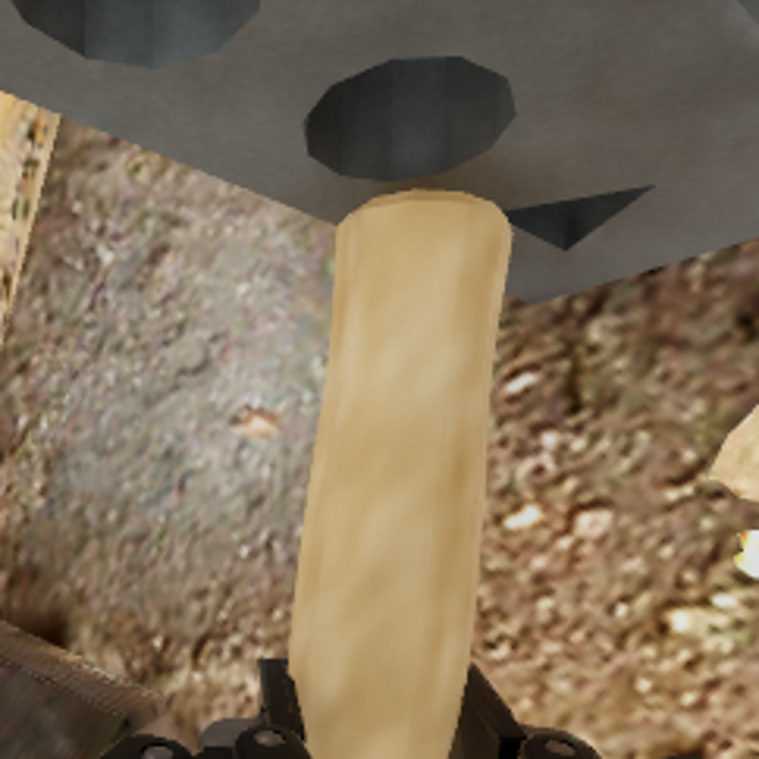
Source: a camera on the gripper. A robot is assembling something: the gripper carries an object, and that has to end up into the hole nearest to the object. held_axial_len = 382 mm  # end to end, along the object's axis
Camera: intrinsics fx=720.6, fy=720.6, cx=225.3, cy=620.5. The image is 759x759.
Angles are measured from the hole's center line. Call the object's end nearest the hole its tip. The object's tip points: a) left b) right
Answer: b
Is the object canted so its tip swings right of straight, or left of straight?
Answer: Right
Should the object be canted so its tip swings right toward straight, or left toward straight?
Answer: Left
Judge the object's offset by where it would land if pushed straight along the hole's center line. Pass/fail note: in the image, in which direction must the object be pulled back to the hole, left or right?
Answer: Left
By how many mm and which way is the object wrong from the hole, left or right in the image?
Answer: 3.6 mm right
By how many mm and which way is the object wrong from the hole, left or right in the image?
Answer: 3.6 mm right
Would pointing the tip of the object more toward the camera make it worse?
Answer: Yes
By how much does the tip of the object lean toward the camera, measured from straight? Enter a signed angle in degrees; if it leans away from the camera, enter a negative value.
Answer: 5°
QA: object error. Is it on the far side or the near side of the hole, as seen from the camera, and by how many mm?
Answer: Far side, 17.0 mm
